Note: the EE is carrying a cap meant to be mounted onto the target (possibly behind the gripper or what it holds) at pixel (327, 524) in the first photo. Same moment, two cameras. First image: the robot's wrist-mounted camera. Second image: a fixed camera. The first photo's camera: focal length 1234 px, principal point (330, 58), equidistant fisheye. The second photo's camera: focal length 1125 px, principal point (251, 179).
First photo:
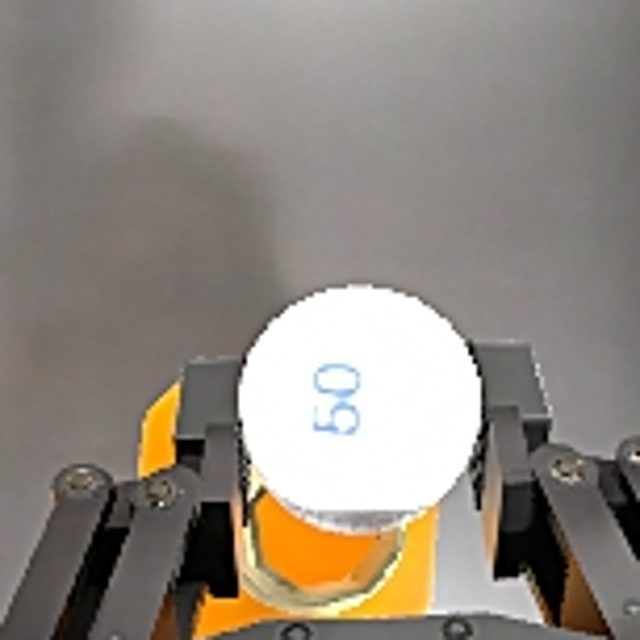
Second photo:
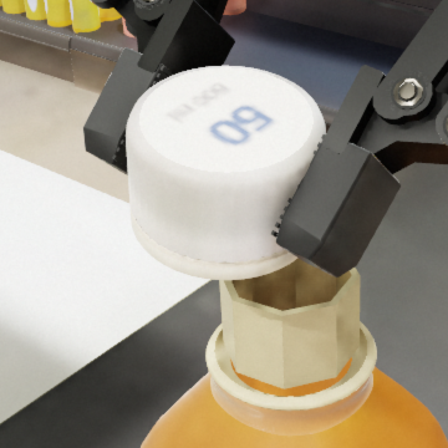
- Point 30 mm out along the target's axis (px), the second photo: (284, 131)
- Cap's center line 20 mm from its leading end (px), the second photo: (226, 120)
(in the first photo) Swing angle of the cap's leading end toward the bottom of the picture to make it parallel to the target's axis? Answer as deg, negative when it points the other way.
-6
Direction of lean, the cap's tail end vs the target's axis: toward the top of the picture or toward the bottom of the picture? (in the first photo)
Up
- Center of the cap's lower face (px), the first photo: (358, 424)
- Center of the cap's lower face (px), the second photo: (225, 214)
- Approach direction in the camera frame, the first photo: [-0.14, 0.34, 0.93]
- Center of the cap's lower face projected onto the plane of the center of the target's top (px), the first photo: (337, 431)
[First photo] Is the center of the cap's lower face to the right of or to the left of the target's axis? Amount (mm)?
Right, 1.5 mm
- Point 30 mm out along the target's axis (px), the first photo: (359, 530)
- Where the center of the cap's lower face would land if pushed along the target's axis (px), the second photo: (231, 310)
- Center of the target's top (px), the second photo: (288, 272)
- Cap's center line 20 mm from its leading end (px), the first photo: (360, 401)
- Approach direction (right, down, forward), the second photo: [0.04, 0.86, 0.50]
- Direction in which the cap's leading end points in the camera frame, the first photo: [0.01, 0.44, 0.90]
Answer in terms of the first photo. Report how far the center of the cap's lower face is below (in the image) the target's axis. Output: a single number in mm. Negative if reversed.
-15.2
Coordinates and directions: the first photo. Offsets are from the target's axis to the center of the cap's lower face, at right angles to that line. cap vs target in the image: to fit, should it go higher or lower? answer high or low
low
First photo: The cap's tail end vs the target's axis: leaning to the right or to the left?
Left
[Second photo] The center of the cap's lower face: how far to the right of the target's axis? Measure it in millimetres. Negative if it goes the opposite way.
-10.7
